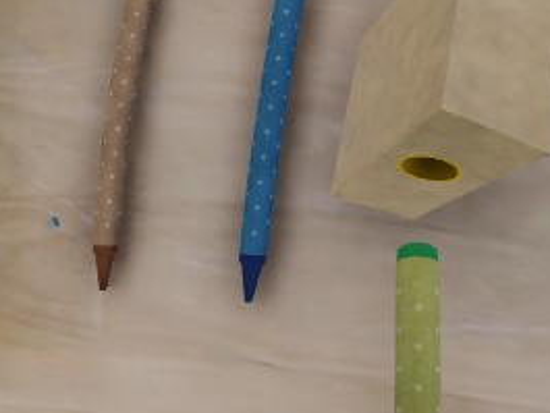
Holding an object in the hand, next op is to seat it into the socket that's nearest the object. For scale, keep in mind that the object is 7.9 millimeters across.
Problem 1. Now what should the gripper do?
Swing the object's back end 8.4 deg left and 8.3 deg away from the camera, pivoting on its leading end. Then slide it straight in.
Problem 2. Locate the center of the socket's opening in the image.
(429, 169)
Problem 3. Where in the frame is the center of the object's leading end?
(417, 250)
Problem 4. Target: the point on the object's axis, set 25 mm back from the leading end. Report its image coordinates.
(417, 383)
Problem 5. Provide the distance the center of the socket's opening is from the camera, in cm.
11.8 cm
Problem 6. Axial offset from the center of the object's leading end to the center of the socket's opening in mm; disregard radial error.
16.5 mm
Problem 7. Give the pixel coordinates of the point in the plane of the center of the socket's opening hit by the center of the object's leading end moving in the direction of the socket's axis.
(429, 169)
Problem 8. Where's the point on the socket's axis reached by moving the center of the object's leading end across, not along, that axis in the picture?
(417, 249)
